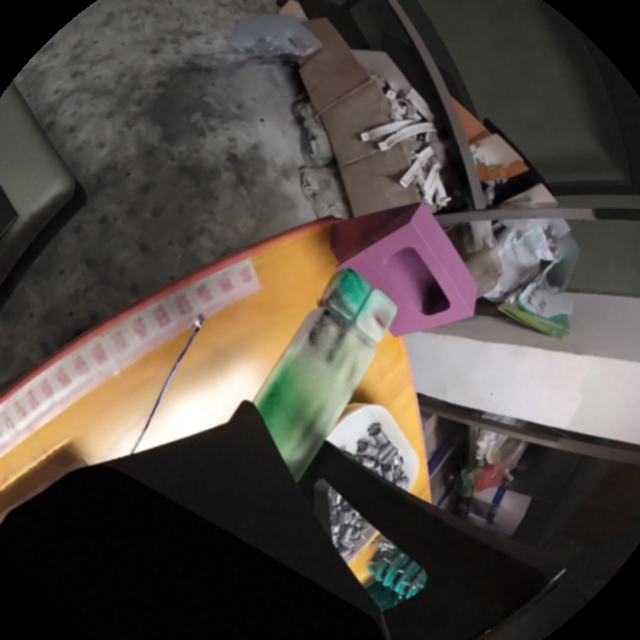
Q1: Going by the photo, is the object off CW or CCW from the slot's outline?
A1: It's off 2° CCW.
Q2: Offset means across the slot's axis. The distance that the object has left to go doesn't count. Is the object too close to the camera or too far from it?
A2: Too far
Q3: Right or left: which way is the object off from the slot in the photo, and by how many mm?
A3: Left, 15.2 mm
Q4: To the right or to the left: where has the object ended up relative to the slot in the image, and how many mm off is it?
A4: To the left, 15.2 mm
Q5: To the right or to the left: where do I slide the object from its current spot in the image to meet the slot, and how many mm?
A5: To the right, 15.2 mm
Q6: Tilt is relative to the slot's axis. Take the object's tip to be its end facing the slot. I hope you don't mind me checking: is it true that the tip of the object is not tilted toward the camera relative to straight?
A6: No
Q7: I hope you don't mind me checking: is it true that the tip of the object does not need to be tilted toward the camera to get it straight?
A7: Yes
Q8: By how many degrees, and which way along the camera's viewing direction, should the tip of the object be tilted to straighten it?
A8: 20° away from the camera
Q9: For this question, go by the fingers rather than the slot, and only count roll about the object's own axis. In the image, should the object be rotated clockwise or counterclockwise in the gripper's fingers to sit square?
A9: counterclockwise
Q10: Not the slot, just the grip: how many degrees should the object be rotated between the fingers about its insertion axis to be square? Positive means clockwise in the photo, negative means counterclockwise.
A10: -3°
